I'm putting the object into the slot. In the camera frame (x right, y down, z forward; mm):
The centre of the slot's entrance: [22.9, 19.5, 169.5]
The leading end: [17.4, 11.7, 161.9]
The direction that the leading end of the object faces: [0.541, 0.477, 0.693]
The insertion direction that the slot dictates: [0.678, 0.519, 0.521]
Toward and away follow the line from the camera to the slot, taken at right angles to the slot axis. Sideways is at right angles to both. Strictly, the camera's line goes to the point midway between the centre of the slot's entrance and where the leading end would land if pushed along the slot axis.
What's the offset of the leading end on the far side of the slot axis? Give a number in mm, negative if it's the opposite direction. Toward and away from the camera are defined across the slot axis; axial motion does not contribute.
-2
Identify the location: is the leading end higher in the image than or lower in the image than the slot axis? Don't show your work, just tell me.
Higher
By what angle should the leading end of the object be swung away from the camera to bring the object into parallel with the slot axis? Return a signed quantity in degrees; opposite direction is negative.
-13
